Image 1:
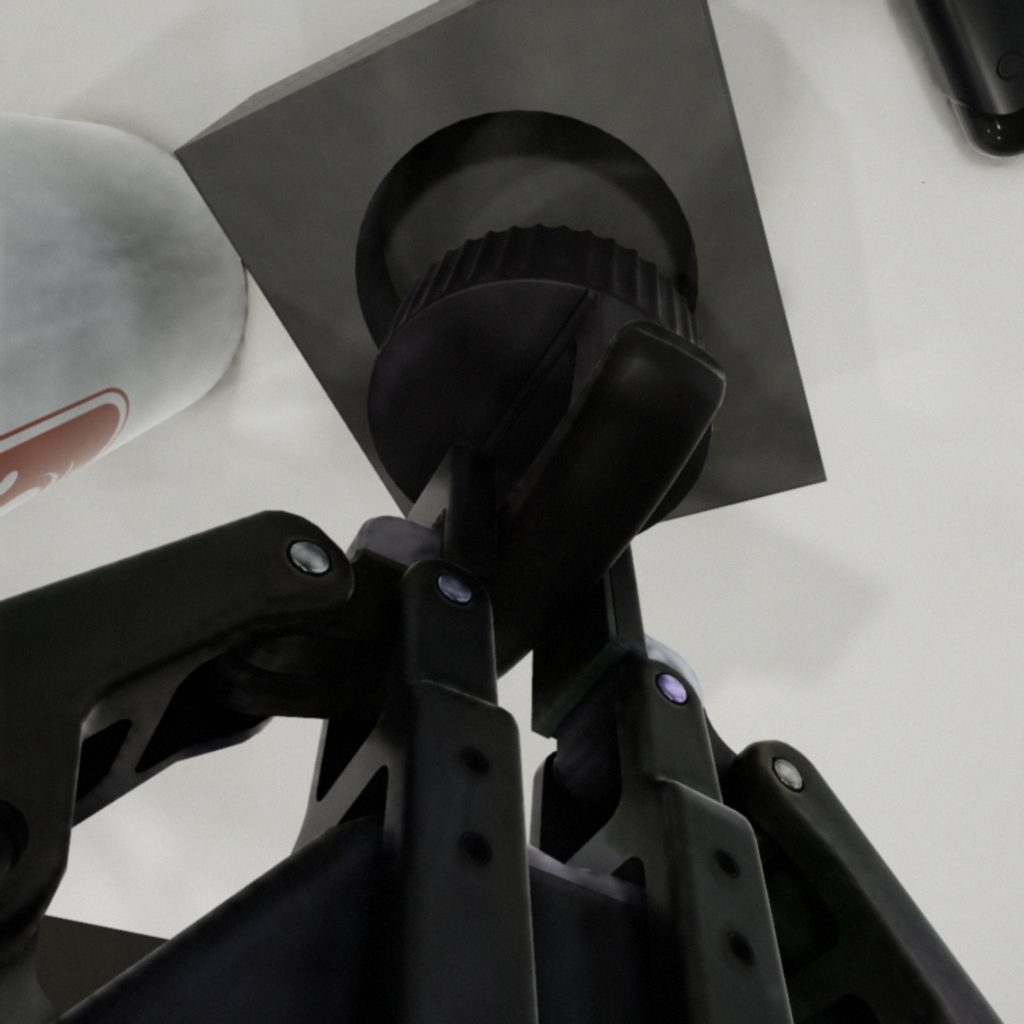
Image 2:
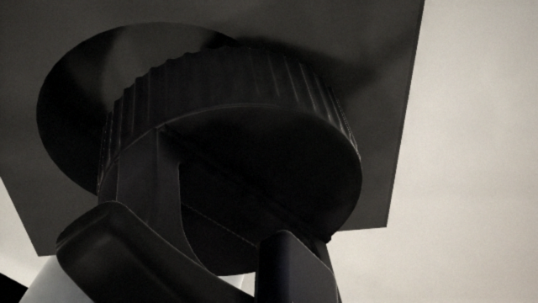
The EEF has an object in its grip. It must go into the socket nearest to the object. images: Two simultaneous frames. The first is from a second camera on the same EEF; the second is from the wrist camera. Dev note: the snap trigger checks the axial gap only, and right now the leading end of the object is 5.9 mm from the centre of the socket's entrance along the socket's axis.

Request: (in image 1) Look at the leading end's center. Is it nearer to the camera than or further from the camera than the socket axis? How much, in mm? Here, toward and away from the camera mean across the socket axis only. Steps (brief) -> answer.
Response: Image 1: leading end at (545, 372), socket at (523, 294)
Image 2: leading end at (225, 142), socket at (168, 130)
Let g be the gap along the axis, d the offset away from image 1's camera, and s the offset to the right in image 1
s ≈ 7.7 mm
In image 1 it looks 15.1 mm out along the axis: 0.43 g + 0.9 d - 0.04 s = 15.1
In image 2 it looks 2.8 mm out along the axis: 0.67 g + 0.28 d - 0.69 s = 2.8
Solving: g = 6.2 mm, d = 14.2 mm
=> Further, 14.2 mm
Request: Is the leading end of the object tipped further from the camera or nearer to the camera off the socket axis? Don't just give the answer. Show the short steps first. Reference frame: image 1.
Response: If it were straight, the object would be seen about 30° from end-on
It's seen about 34° from end-on
Its tail end leans 34 - 30 = 4° further from the camera, so its leading end points nearer to the camera
=> Nearer
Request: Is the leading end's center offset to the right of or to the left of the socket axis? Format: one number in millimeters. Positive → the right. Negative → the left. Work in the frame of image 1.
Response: 7.7
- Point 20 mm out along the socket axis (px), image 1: (513, 338)
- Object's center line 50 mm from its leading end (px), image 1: (520, 534)
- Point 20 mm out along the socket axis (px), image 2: (166, 181)
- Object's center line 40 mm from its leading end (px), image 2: (242, 260)
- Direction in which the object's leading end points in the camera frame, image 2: [-0.15, -0.72, 0.68]
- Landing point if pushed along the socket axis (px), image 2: (224, 128)
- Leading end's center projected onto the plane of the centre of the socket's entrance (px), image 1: (547, 359)
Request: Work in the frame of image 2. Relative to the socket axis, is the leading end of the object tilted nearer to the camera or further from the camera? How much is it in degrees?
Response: Nearer, 2°
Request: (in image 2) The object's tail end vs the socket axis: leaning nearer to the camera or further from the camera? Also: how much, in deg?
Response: Further, 2°
